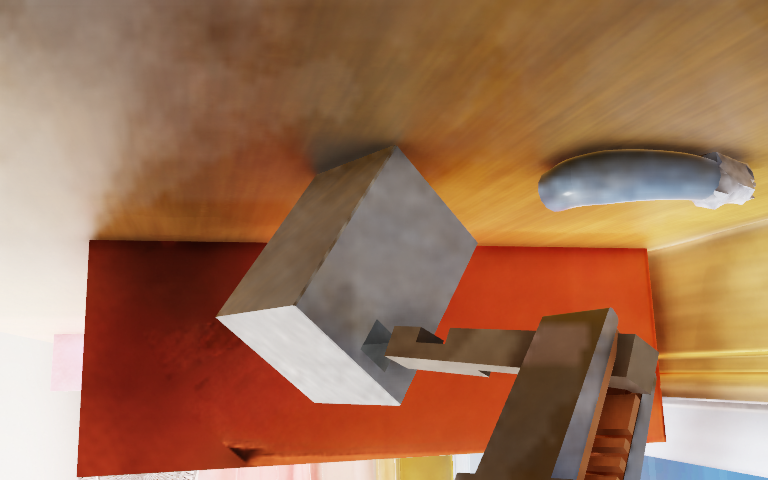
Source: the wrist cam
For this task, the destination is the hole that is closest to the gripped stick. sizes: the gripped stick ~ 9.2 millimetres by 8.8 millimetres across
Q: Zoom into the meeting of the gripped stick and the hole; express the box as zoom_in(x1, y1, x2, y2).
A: zoom_in(320, 250, 520, 450)
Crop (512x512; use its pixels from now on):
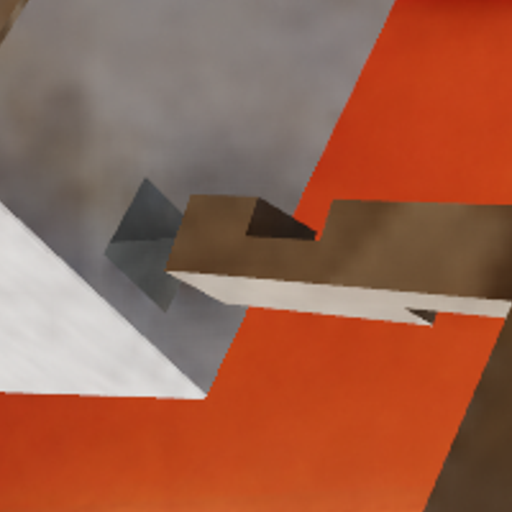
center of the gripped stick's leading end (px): [207, 248]
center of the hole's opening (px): [155, 244]
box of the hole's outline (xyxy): [103, 176, 205, 313]
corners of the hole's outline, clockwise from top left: [145, 176], [205, 236], [165, 313], [103, 253]
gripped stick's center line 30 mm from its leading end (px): [410, 263]
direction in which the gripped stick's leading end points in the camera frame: [-0.62, 0.08, 0.78]
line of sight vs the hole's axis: 42 deg
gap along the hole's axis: 8.7 mm
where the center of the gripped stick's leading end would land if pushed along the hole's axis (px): [154, 252]

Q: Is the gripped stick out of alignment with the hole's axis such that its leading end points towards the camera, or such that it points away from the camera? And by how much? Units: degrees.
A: away, 3 deg

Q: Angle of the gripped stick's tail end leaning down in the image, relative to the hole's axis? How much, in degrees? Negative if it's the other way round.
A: 5

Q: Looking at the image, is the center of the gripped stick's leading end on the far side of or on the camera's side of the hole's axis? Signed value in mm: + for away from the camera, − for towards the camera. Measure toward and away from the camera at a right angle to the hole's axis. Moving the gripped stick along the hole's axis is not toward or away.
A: -0.2

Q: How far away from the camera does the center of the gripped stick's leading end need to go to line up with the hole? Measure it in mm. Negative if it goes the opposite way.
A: 0.2

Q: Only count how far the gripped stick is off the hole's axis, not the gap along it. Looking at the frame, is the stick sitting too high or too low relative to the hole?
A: Too low

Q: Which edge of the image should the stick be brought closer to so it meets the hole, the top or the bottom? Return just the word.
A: top

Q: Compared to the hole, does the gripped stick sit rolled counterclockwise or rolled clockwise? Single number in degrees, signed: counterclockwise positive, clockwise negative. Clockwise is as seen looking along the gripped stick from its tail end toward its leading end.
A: 14
